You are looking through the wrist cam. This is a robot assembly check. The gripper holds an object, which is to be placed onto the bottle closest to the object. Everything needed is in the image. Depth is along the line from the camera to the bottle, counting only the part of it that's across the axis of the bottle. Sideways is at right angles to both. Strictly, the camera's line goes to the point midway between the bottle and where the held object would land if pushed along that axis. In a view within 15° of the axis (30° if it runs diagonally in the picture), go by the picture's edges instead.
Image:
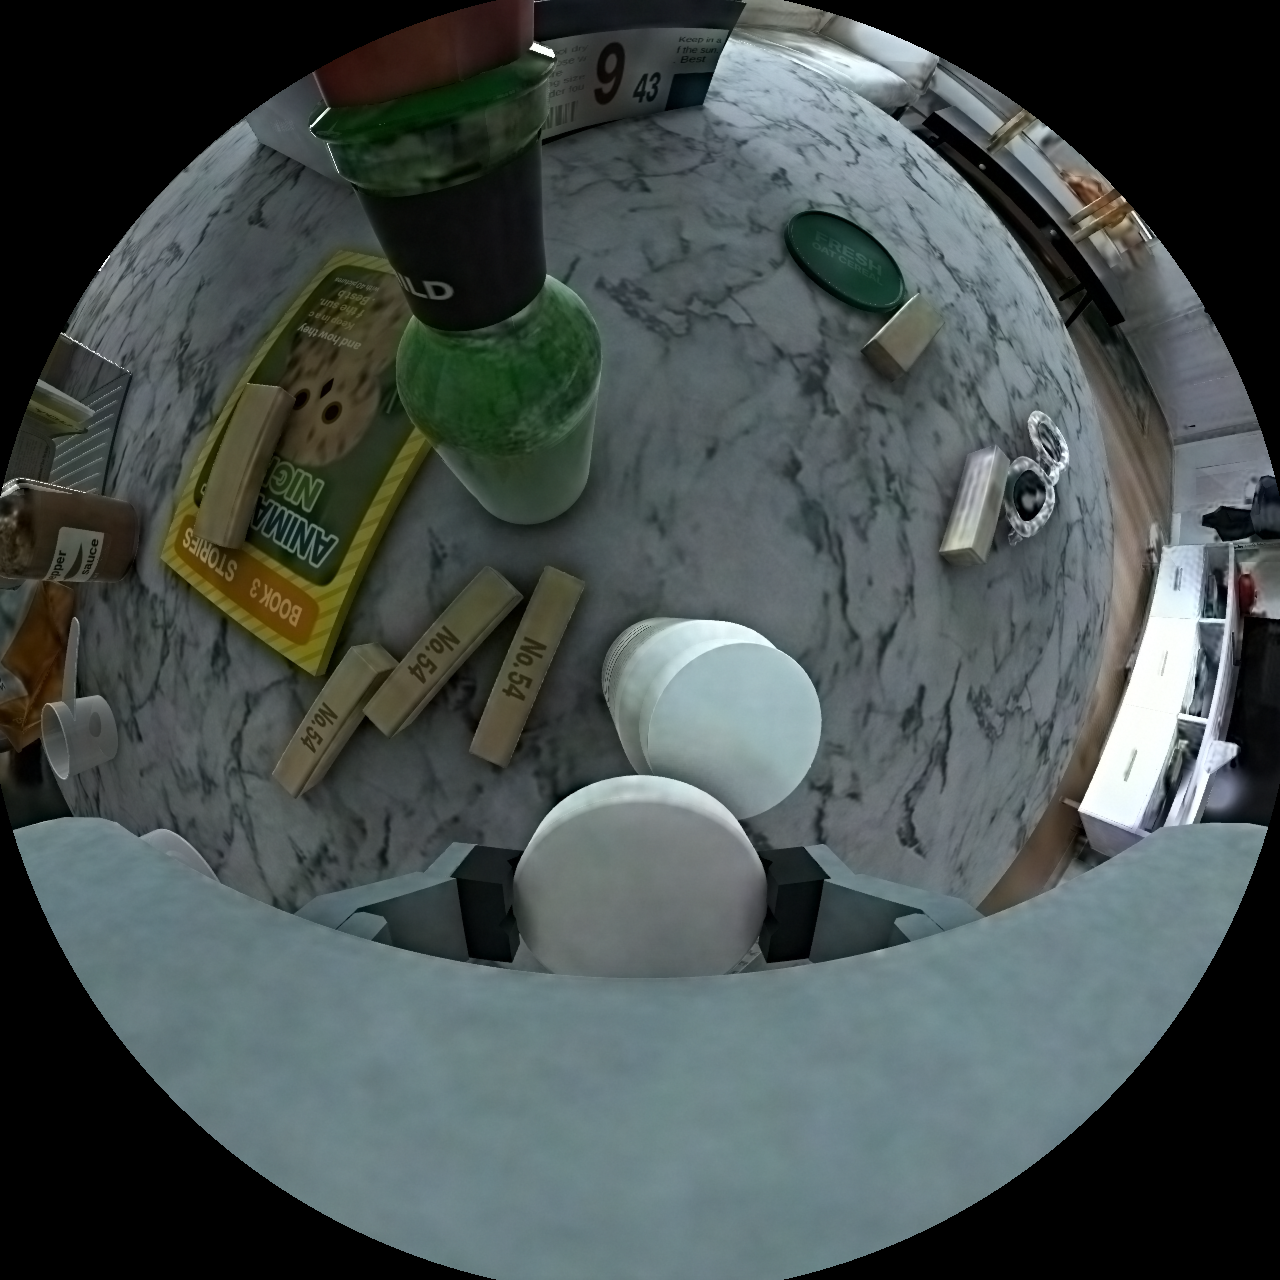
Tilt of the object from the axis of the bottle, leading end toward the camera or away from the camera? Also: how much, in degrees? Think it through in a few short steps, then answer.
Leading end at x=639, y=881
10 mm back along its center line: x=640, y=907
If it were straight, that would be at x=647, y=910
The difference has a component of 6.0 px toward the camera
At about 4.25 px/mm, that's 6.0 / 4.25 = 1.4 mm
Its tail end leans asin(1.4 / 10) = 8° that way, so its leading end points away from the camera
So: away, 8°
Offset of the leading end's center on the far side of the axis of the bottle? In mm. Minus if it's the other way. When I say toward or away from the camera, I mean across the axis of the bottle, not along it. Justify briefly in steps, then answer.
Leading end at x=639, y=881, bottle at x=740, y=736
Gap along the axis ≈ 10.2 mm
Pushed straight on, it lands at x=633, y=857
Its miss has a component of 48.5 px away from the camera
Scale that way ≈ 4.0 px/mm
Offset = 48.5 / 4.0 = 12.1 mm
So: 12.1
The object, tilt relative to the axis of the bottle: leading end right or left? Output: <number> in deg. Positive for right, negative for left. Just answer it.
5
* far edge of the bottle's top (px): x=777, y=805
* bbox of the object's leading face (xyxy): [526, 775, 753, 966]
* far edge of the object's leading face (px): x=692, y=955
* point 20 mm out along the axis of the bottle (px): x=780, y=765
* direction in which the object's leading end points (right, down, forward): [0.00, 0.02, 1.00]
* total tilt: 9°
